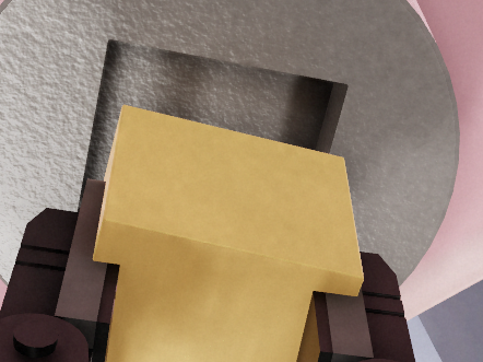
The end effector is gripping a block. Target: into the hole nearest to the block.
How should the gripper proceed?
Twist the block 3° counterclockwise, as seen from its tail end. Then push it straight in.
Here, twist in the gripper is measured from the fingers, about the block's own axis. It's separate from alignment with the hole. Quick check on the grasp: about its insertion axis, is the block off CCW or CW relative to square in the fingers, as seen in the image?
CW
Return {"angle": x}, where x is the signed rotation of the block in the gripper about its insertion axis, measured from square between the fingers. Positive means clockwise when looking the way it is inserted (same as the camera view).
{"angle": 6}
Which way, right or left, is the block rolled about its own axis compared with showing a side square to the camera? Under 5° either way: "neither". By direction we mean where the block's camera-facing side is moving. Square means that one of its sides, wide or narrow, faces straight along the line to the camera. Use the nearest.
Right
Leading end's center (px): (207, 220)
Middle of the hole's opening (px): (206, 164)
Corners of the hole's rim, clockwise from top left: (108, 38), (348, 84), (294, 277), (72, 240)
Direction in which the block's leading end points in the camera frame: [0.00, -0.51, 0.86]
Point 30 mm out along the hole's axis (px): (209, 257)
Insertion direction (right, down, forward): [-0.04, -0.49, 0.87]
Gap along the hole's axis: 18.9 mm
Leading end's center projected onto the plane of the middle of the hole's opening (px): (205, 165)
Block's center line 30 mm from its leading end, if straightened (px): (211, 331)
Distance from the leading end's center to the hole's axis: 0.1 mm
